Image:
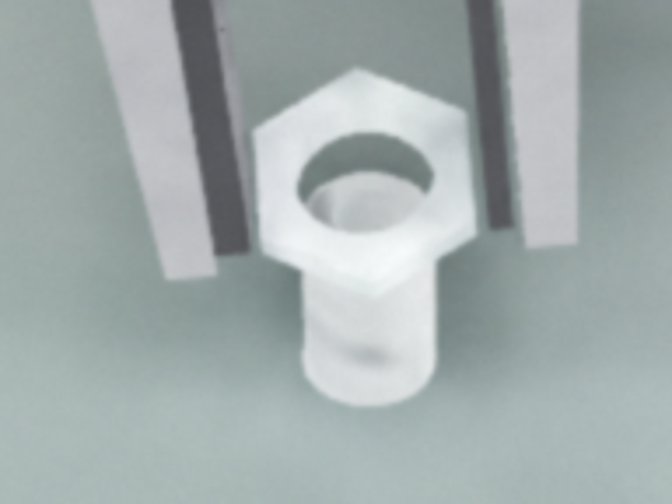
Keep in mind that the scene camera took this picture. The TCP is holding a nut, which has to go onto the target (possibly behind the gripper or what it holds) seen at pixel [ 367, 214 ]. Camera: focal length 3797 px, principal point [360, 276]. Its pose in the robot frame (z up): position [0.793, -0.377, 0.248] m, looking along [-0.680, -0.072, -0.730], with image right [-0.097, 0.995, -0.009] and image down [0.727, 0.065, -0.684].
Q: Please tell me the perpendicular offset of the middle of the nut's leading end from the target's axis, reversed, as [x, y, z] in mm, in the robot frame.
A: [-0.6, 0.0, 0.0]
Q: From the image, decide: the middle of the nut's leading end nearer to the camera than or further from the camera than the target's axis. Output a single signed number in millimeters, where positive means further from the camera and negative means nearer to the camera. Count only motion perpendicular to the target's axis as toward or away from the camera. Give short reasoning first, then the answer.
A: Leading end at [366, 192], target at [367, 214]
Gap along the axis ≈ 3.2 mm
Pushed straight on, it lands at [366, 220]
Its miss has a component of 5.5 px nearer to the camera
Scale that way ≈ 8.85 px/mm
Offset = 5.5 / 8.85 = 0.6 mm
So: -0.6
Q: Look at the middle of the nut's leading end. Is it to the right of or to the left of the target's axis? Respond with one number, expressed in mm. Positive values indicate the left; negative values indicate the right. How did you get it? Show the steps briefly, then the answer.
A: Leading end at [366, 192], target at [367, 214]
Gap along the axis ≈ 3.2 mm
Pushed straight on, it lands at [366, 220]
Its miss has a component of 1.1 px to the left
Scale that way ≈ 12.31 px/mm
Offset = 1.1 / 12.31 = 0.1 mm
So: 0.1
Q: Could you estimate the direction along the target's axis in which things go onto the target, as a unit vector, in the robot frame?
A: [0.00, 0.00, -1.00]
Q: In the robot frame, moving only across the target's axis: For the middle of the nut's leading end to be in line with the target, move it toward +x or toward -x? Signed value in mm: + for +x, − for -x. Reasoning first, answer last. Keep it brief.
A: Move to the right ≈ 0.1 mm, along [-0.10, 0.99, 0.00]
Move further from the camera ≈ 0.6 mm, along [-0.99, -0.10, 0.00]
x: 0.1 × -0.1 + 0.6 × -0.99 = -0.6 mm
So: -0.6
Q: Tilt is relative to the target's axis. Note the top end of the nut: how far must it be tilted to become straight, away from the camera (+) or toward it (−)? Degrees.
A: 16°
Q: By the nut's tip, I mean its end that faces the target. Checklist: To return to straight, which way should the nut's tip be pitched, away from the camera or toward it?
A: The tip should be pitched 16° toward the camera.
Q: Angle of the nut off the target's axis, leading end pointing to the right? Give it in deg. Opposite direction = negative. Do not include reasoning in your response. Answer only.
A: 3
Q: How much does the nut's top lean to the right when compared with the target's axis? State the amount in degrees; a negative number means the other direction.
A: -3
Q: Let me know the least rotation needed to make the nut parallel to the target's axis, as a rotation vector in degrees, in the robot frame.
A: [-2, -16, 0]
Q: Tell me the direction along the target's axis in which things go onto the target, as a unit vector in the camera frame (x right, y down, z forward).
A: [0.01, 0.68, 0.73]
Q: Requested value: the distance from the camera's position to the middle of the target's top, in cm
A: 30.9 cm
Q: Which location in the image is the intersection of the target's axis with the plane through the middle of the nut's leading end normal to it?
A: [367, 187]
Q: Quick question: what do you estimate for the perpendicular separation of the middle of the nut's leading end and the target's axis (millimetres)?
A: 0.6
